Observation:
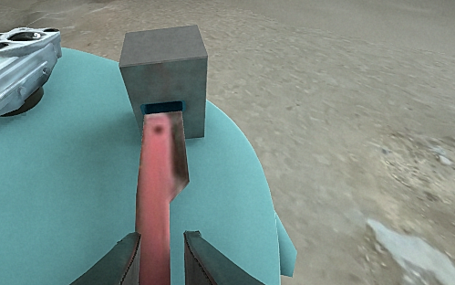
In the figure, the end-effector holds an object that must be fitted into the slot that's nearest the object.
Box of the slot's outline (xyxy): [142, 100, 183, 114]
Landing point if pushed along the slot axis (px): [162, 105]
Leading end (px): [163, 113]
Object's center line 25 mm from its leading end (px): [164, 168]
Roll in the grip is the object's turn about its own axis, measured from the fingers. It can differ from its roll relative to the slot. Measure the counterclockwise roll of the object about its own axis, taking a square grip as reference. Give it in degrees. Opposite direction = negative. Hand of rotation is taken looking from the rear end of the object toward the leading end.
2.9
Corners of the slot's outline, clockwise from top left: [142, 104], [182, 100], [183, 110], [145, 114]
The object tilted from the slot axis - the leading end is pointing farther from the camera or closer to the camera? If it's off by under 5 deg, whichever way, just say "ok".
Closer
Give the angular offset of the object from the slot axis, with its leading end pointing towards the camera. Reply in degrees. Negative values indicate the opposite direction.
6.9
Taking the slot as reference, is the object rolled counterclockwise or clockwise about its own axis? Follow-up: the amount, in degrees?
4.3 deg clockwise
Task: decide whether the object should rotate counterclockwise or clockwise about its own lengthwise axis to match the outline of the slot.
Counterclockwise
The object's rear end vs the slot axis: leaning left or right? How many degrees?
0.5 deg left
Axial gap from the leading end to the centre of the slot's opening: 5.3 mm
